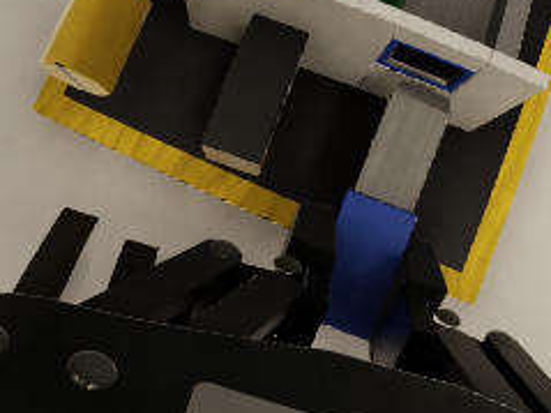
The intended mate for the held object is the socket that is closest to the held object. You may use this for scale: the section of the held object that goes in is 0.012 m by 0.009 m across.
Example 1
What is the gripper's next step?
Tilt the held object's tail end 4° right and 12° towards the camera, pivoting on its leading end. Twist it 8° clockwise, as seen from its tail end. Move the held object 0.16 cm left and 0.29 cm towards the camera. Then push it straight in.
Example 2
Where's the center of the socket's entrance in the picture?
(423, 67)
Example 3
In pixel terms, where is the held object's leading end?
(424, 91)
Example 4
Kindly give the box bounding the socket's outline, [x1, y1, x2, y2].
[385, 45, 464, 87]
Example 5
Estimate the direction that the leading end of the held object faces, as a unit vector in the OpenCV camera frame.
[0.36, -0.93, -0.01]
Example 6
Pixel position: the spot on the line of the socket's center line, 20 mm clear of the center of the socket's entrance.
(393, 162)
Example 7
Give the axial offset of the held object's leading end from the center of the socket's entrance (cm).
0.37 cm
